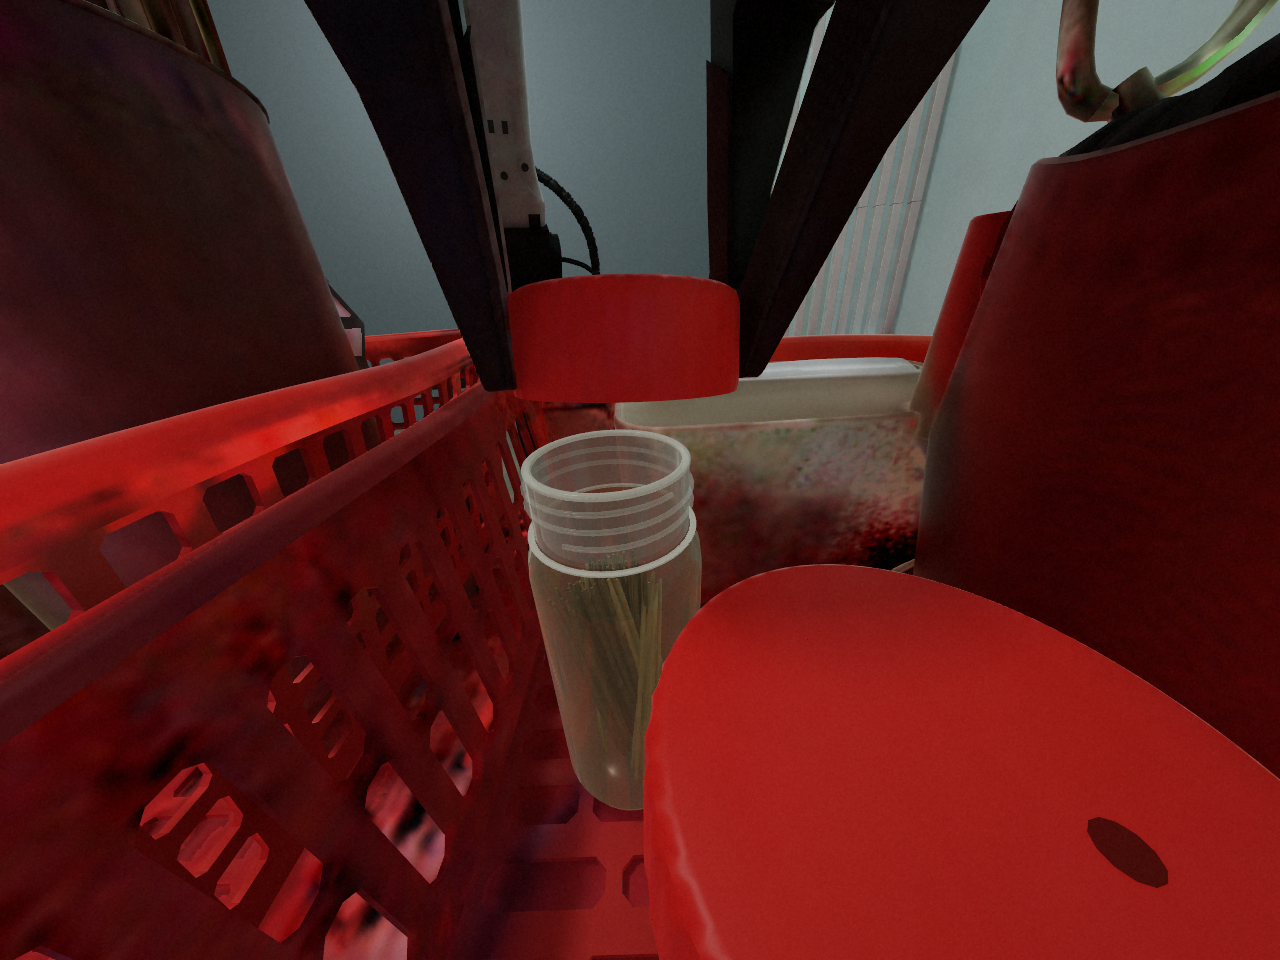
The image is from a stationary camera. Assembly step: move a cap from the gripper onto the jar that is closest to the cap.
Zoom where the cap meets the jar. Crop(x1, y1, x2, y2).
crop(440, 210, 860, 630)
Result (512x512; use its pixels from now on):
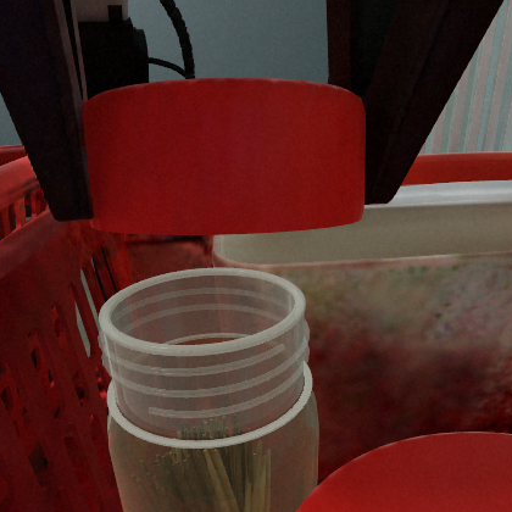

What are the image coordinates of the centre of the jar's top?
(202, 299)

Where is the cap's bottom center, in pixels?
(227, 218)

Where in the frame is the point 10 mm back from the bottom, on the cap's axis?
(224, 152)

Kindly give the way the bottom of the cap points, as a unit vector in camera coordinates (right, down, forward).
[0.02, 0.95, 0.32]

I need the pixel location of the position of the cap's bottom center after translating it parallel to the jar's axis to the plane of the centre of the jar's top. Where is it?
(231, 291)

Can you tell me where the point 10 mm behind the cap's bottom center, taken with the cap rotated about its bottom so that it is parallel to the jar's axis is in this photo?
(223, 153)

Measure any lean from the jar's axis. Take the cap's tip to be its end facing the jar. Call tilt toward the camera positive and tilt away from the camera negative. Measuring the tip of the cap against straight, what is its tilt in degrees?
+7.9°

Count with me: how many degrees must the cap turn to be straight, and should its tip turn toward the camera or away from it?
7.9 degrees, away from the camera.

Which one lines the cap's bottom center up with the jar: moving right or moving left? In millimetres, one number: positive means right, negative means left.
-5

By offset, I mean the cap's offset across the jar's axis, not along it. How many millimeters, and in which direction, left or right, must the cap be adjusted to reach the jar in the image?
5 mm, left

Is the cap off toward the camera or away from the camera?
away from the camera

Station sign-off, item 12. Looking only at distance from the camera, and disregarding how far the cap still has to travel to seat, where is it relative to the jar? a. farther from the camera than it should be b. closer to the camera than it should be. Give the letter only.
a
